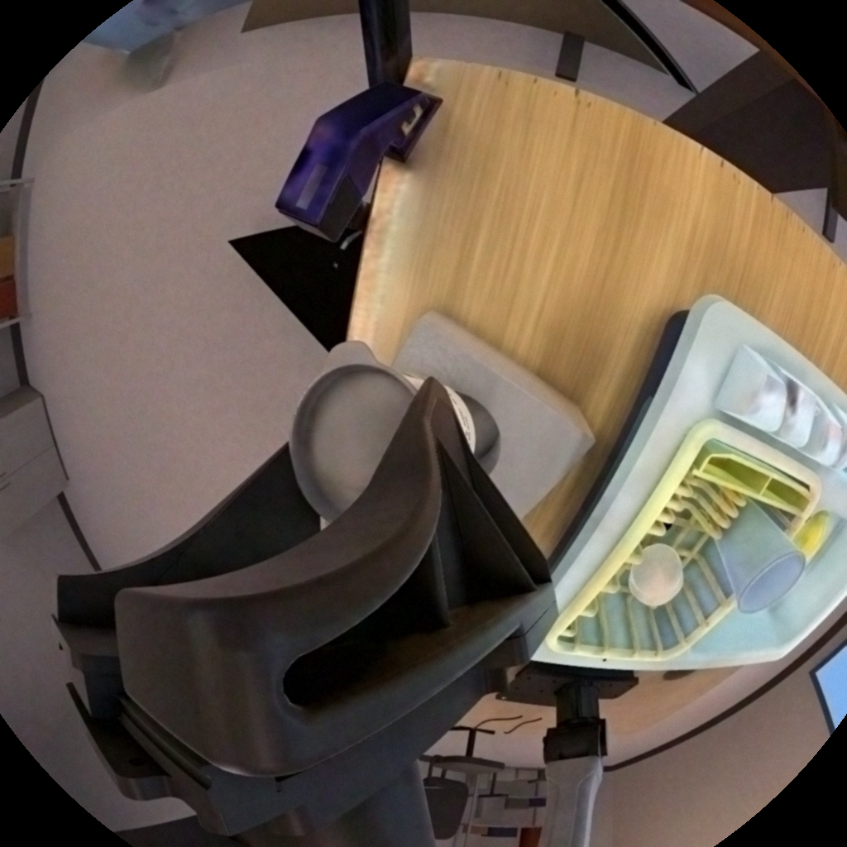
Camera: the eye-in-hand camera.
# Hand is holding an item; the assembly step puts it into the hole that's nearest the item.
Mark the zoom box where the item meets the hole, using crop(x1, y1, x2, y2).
crop(290, 300, 570, 580)
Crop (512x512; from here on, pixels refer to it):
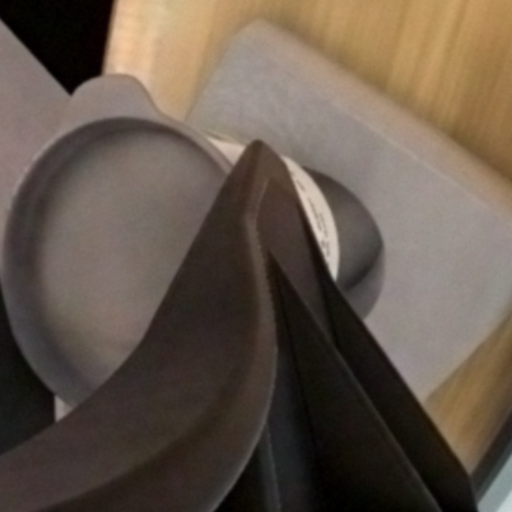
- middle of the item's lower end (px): (230, 252)
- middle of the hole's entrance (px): (278, 264)
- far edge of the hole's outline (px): (246, 343)
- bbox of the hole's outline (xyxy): [175, 163, 385, 350]
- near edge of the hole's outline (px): (315, 170)
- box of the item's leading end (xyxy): [136, 141, 338, 360]
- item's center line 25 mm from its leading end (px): (188, 259)
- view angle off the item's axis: 24°
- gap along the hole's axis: 15 mm
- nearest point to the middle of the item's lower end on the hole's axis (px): (270, 289)
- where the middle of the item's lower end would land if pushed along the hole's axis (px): (241, 228)
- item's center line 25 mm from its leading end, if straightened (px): (208, 300)
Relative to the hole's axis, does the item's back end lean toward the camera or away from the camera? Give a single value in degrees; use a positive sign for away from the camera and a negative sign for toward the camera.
-17
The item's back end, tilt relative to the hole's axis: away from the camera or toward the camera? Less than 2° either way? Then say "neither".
toward
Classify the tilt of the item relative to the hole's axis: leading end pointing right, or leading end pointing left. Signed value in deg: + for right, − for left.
18
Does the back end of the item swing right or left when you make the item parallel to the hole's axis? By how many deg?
18° right
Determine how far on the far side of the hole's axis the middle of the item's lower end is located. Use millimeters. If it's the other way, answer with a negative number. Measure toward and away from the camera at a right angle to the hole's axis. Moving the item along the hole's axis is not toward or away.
-7
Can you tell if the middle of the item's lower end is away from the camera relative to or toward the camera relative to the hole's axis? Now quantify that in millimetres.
7 mm toward
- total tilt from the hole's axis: 25°
